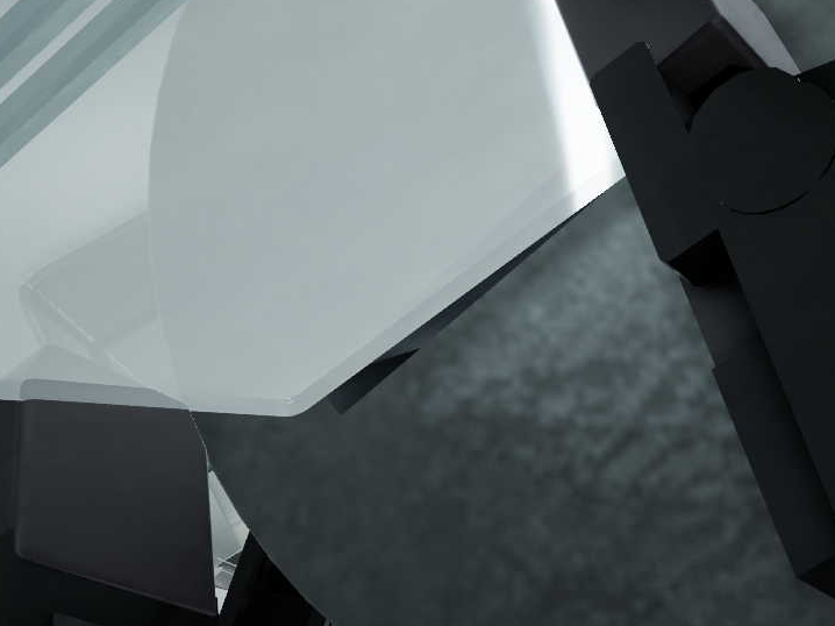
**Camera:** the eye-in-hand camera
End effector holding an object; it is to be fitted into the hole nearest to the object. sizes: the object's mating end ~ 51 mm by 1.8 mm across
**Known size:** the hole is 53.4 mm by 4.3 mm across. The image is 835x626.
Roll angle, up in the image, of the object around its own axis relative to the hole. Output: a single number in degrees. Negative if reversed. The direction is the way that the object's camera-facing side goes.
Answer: -1
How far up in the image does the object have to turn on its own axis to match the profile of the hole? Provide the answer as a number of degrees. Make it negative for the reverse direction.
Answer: 1
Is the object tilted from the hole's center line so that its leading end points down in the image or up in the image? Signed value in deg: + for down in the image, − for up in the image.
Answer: 15
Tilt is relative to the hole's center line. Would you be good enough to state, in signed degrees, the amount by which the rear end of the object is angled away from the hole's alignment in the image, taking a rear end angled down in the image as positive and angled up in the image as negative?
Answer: -15°
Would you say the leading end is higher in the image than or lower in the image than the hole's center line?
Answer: Lower
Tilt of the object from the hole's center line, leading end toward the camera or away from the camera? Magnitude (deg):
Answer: Away, 4°
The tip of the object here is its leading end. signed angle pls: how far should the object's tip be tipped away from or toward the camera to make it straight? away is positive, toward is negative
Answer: -4°
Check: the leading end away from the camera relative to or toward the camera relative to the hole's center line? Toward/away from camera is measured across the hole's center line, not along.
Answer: Toward
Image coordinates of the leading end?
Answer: (495, 261)
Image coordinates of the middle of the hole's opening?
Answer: (501, 250)
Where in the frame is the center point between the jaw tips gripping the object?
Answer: (342, 210)
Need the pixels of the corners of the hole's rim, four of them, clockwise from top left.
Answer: (318, 381), (696, 49), (725, 89), (339, 417)
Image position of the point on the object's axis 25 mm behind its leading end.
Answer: (314, 212)
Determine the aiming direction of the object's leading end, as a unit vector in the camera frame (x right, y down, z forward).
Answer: [0.47, 0.18, 0.86]
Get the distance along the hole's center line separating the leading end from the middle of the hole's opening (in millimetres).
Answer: 5 mm
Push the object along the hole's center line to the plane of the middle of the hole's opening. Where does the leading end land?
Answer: (524, 254)
